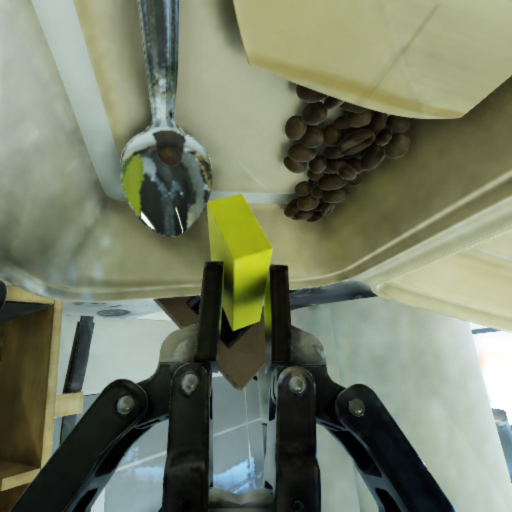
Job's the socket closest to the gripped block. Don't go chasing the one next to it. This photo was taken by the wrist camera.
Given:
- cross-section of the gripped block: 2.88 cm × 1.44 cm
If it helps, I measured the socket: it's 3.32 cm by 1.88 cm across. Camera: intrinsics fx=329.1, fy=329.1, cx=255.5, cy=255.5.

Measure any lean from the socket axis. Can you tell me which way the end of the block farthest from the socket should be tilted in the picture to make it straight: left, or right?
Right
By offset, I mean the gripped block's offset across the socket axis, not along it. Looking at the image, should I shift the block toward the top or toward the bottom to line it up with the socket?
Shift it toward the bottom of the image.
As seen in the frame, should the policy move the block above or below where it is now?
Below
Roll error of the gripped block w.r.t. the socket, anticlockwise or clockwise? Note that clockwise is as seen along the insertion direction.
clockwise
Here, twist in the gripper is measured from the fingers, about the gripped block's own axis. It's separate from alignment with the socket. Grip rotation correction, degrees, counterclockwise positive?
-23°
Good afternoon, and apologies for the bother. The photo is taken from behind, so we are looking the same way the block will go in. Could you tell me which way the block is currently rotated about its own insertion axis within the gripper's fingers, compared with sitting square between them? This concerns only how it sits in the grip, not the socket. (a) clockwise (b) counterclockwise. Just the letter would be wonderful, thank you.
b
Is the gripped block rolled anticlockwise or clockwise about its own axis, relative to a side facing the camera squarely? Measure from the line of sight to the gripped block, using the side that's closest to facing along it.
anticlockwise
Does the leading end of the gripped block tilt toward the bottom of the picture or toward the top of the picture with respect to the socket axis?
down
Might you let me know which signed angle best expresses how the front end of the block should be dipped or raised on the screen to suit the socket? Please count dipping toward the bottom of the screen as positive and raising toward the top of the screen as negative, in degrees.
-17°
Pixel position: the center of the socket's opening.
(220, 313)
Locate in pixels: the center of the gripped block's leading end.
(235, 301)
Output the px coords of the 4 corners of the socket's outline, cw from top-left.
(188, 303), (212, 282), (251, 323), (228, 346)
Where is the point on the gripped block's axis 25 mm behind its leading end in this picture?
(236, 274)
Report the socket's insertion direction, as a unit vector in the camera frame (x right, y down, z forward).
[-0.19, 0.32, 0.93]
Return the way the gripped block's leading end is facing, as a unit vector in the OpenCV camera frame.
[-0.07, 0.58, 0.81]
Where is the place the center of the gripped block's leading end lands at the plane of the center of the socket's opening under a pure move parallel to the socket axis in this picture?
(228, 311)
